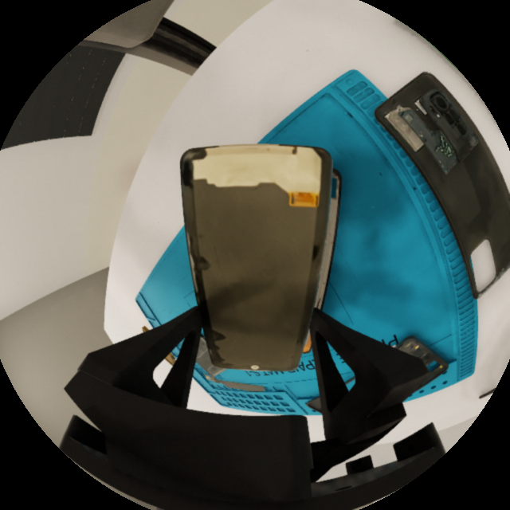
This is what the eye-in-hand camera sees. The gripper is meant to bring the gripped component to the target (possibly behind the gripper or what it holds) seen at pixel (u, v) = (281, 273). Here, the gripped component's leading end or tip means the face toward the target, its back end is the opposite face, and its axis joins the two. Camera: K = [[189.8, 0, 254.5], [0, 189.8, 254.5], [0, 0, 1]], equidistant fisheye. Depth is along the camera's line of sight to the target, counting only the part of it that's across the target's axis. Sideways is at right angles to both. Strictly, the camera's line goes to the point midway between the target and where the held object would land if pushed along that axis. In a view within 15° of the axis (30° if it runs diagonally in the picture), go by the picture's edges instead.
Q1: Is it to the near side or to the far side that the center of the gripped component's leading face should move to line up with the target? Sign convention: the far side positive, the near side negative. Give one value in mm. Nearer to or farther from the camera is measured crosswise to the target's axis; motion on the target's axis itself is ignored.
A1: +4.1
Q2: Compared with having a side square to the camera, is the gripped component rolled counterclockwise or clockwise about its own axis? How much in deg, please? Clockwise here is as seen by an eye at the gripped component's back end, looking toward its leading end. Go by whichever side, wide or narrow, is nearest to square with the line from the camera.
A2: counterclockwise, 4 degrees
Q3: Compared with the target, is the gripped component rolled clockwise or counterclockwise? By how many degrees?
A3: 0 degrees
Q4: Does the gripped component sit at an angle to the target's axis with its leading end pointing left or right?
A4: left
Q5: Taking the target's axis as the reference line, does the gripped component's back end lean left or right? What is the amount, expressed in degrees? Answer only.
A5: right, 22 degrees
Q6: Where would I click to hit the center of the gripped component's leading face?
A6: (255, 297)
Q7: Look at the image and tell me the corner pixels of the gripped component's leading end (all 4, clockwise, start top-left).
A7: (179, 151), (333, 150), (297, 369), (214, 366)
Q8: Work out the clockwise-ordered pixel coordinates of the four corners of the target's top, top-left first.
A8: (240, 166), (343, 168), (309, 355), (242, 331)
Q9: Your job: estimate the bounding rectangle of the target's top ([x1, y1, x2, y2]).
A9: [240, 166, 343, 355]
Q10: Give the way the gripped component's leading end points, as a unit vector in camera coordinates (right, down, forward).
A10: [0.06, -0.41, 0.91]
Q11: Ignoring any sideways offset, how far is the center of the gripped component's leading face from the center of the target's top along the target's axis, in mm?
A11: 44.0 mm
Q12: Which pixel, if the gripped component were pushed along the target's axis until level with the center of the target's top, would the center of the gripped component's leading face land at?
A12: (282, 268)
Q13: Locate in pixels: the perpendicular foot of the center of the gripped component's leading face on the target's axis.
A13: (254, 303)
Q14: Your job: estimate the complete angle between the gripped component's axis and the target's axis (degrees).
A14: 25 degrees
